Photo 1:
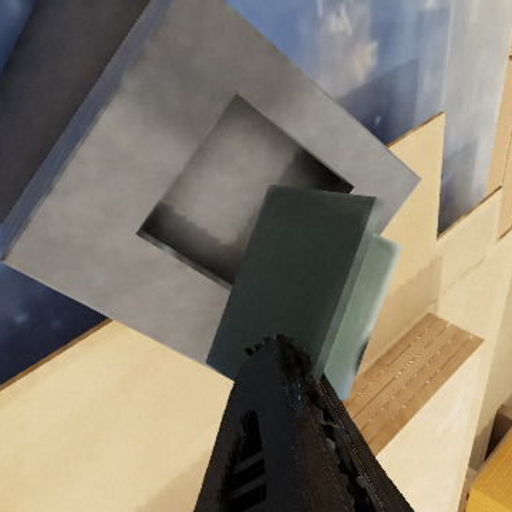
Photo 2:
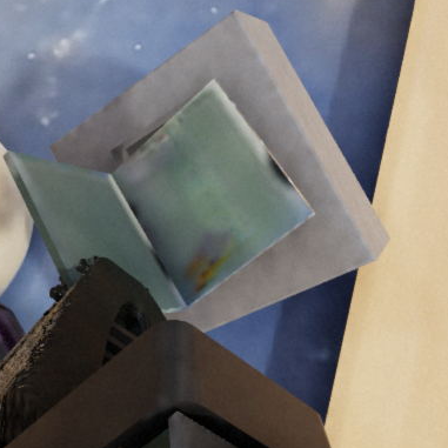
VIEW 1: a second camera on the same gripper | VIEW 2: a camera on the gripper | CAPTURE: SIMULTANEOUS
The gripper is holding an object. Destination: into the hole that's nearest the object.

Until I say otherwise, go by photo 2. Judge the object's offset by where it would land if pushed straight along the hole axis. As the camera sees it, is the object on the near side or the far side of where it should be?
the near side
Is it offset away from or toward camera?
Toward
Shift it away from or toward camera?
Away
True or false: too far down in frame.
True
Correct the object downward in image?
No
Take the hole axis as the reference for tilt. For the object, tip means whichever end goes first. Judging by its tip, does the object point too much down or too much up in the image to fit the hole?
down
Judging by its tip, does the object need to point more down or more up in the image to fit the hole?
up
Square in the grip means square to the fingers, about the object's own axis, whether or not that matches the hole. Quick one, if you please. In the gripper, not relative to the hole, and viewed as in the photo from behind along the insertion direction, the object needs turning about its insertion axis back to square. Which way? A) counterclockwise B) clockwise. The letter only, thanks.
A
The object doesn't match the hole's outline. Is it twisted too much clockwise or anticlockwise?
anticlockwise
